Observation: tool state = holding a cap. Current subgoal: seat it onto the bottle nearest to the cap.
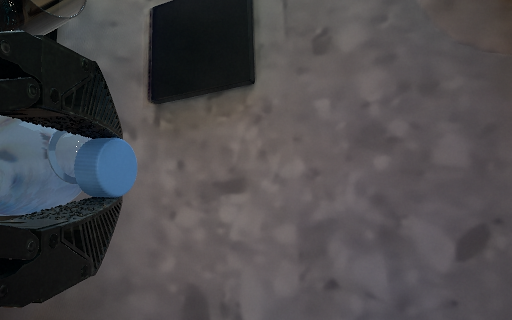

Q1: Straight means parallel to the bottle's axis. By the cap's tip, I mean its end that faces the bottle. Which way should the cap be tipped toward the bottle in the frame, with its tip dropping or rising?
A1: dropping
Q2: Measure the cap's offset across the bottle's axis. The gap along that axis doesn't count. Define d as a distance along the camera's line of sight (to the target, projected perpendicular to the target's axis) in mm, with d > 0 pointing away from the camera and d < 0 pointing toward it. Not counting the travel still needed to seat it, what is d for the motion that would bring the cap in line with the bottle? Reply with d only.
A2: 1.6
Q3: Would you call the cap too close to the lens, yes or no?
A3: Yes
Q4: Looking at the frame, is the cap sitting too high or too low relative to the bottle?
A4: Too low
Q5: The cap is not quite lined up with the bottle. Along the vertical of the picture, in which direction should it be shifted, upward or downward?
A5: Upward
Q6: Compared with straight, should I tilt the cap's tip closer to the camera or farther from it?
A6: Farther from the camera.
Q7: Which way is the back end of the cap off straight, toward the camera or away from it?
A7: Away from the camera, by 3°.
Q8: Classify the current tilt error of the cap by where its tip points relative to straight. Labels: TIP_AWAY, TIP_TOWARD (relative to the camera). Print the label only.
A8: TIP_TOWARD
